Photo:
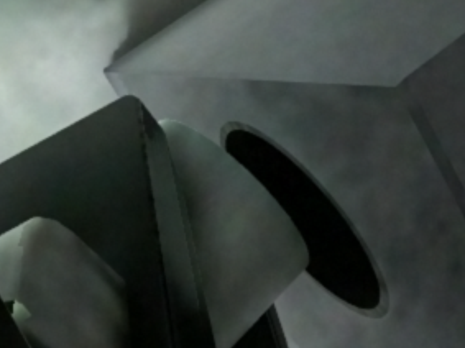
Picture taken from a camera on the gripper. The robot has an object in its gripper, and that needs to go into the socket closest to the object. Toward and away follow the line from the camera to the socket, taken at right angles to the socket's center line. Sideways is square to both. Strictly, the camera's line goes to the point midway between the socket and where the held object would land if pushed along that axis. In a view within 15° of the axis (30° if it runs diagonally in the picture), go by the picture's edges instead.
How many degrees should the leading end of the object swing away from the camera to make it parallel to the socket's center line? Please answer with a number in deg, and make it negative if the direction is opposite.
-0.3
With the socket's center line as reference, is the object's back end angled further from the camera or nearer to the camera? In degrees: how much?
0.3° nearer
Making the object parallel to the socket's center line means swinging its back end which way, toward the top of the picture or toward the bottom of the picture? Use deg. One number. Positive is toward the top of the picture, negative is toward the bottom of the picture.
+8.2
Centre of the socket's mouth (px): [295, 218]
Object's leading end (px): [229, 192]
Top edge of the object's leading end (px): [158, 124]
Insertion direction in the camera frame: [0.81, -0.55, 0.19]
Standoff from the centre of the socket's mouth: 4.3 mm
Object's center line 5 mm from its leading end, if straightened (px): [194, 218]
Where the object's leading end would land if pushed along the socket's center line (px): [258, 171]
